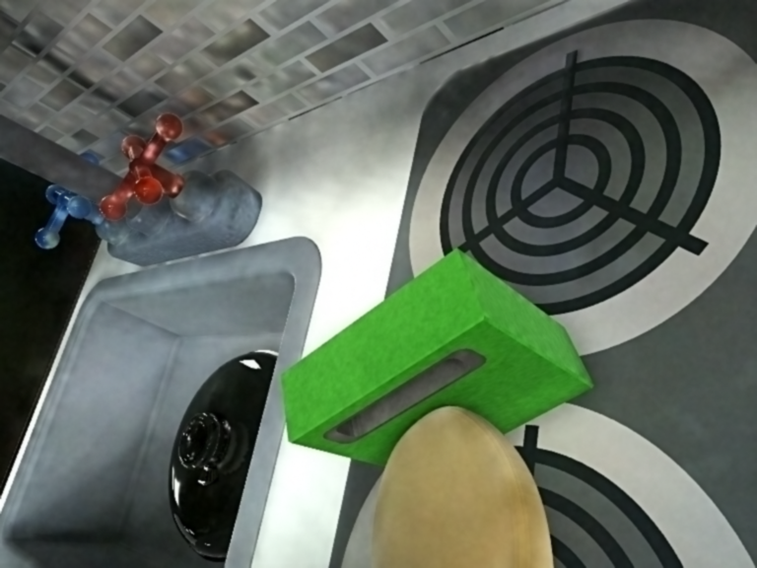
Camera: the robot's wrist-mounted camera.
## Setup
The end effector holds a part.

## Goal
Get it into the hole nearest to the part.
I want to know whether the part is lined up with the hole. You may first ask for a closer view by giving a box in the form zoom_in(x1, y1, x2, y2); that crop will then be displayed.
zoom_in(300, 248, 620, 568)
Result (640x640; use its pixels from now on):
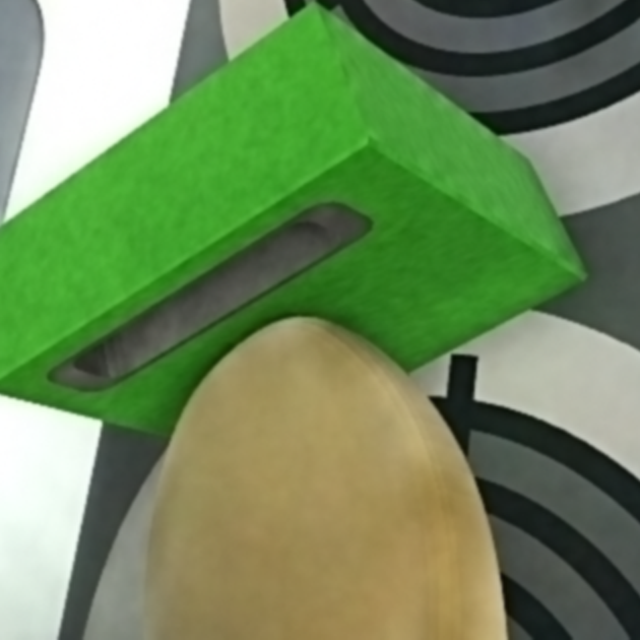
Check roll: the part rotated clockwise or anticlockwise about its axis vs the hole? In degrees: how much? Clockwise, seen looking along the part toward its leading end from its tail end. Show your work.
Across its leading end, its midline runs from (205, 382) to (293, 311)
Matched to the hole, that would run from (199, 379) to (298, 314)
So it's rolled about 7° anticlockwise
=> anticlockwise, 7 degrees
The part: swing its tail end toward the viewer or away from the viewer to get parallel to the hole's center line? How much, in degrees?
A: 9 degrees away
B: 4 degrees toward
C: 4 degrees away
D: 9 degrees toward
A
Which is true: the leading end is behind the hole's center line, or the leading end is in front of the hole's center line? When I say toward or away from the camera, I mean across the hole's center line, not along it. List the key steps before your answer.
Leading end at (248, 347), hole at (202, 305)
Gap along the axis ≈ 1.4 mm
Pushed straight in, it lands at (245, 337)
Its miss has a component of 42.3 px away from the viewer
Scale that way ≈ 3.78 px/mm
Offset = 42.3 / 3.78 = 11.2 mm
=> behind
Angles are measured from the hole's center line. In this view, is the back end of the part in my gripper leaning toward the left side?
Yes
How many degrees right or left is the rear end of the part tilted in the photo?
2° left.
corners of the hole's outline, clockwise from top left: (64, 366), (304, 216), (350, 239), (115, 381)
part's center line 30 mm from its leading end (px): (308, 590)
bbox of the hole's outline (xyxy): [64, 216, 350, 381]
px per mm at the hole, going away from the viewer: 4.0
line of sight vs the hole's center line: 63 degrees
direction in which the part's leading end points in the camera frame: [-0.15, -0.66, 0.74]
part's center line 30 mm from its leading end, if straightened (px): (320, 603)
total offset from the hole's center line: 11.8 mm
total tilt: 9 degrees
